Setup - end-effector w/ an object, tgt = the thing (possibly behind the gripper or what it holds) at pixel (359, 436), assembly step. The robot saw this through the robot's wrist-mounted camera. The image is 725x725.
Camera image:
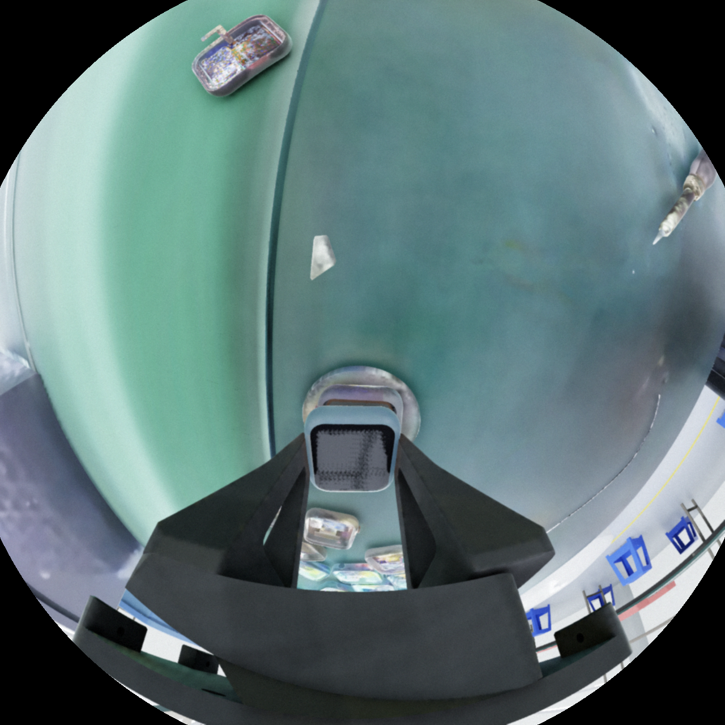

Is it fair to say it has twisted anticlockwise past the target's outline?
No

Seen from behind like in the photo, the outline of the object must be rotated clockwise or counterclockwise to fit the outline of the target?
counterclockwise

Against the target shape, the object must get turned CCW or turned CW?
CCW

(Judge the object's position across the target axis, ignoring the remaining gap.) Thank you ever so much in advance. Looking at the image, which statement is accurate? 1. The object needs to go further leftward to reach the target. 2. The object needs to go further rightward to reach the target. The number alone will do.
2

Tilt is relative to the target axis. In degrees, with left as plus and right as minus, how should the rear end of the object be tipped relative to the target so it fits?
+8°

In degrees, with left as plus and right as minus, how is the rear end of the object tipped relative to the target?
-8°
